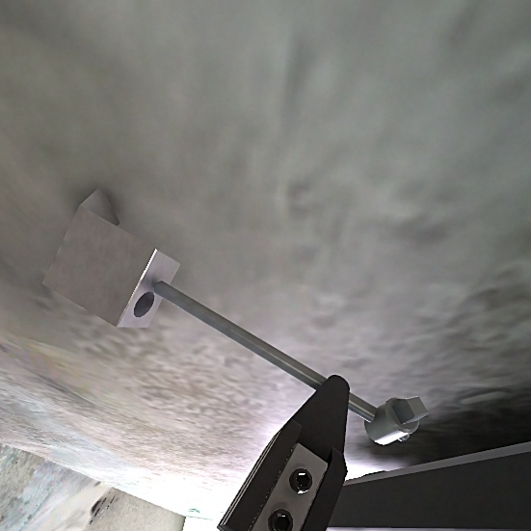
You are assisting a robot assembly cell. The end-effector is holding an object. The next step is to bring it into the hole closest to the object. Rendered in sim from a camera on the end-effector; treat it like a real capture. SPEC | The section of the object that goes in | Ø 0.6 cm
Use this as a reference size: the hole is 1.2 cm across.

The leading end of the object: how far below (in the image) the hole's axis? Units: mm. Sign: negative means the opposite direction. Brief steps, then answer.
Leading end at [156, 285], hole at [144, 304]
Gap along the axis ≈ 0.4 mm
Pushed straight in, it lands at [156, 285]
Its miss has a component of 22.6 px up in the image
Scale that way ≈ 2.45 px/mm
Offset = 22.6 / 2.45 = 9.2 mm
=> -9.2
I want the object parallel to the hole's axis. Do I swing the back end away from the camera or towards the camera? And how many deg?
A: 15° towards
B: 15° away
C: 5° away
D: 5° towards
C
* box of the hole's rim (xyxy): [133, 291, 154, 317]
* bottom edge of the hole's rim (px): [136, 317]
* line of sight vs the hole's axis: 62°
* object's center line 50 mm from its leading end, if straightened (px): [262, 346]
